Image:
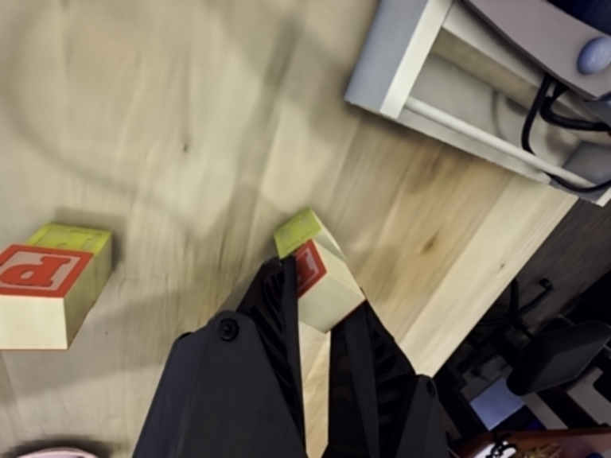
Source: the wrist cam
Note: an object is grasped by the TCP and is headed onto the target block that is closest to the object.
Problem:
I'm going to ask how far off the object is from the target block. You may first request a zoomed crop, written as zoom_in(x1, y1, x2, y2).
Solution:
zoom_in(210, 180, 360, 330)
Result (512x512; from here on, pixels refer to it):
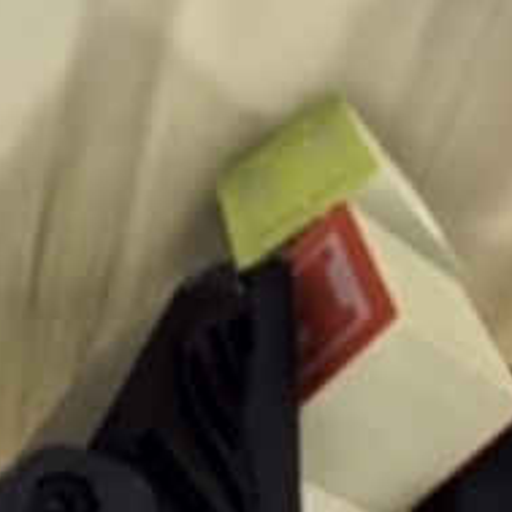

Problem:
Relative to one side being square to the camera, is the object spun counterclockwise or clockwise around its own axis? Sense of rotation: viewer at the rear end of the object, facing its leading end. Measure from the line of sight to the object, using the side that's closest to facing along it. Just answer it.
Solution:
counterclockwise

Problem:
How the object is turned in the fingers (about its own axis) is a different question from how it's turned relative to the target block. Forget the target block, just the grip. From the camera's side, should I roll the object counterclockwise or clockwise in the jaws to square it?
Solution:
counterclockwise

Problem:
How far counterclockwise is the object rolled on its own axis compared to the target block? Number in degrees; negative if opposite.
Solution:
11

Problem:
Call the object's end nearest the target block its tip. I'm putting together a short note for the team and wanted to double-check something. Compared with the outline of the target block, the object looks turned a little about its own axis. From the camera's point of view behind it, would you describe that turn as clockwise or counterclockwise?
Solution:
Counterclockwise

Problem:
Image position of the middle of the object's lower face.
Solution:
(345, 302)

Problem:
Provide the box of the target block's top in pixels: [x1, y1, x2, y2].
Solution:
[238, 168, 468, 366]

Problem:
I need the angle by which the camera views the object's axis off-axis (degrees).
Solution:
41°

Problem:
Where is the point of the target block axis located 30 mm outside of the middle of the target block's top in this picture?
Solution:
(413, 397)

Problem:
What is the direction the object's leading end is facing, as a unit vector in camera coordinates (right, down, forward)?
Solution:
[-0.22, -0.49, 0.84]

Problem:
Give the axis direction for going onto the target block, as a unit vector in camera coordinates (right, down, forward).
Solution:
[-0.24, -0.51, 0.83]

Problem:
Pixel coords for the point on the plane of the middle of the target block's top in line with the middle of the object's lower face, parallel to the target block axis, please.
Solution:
(336, 280)

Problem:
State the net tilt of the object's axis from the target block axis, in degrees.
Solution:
1°

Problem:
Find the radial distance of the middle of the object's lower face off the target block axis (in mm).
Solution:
3.9 mm
